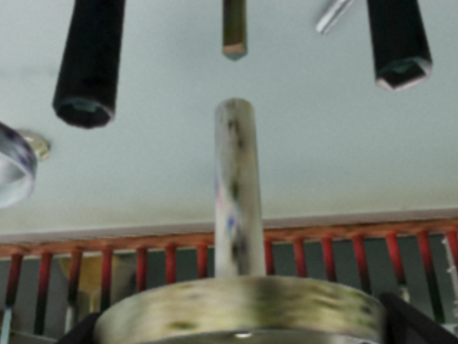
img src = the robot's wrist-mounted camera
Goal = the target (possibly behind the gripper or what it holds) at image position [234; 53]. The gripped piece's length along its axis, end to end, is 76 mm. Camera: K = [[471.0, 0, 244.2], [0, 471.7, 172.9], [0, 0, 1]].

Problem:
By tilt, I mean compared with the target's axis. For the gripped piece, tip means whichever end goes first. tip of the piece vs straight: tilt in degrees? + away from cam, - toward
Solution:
+10°
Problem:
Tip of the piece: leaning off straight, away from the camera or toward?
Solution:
Away
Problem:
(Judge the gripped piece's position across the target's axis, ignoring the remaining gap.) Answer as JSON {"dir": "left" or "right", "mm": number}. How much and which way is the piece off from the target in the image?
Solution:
{"dir": "left", "mm": 0.9}
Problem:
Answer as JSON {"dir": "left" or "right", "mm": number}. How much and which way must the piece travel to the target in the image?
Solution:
{"dir": "right", "mm": 0.9}
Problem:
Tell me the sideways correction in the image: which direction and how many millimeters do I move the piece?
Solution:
Right, 0.9 mm
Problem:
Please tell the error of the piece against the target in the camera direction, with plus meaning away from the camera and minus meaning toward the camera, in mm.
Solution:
+3.1 mm
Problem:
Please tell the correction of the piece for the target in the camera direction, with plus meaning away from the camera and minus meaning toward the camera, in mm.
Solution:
-3.1 mm
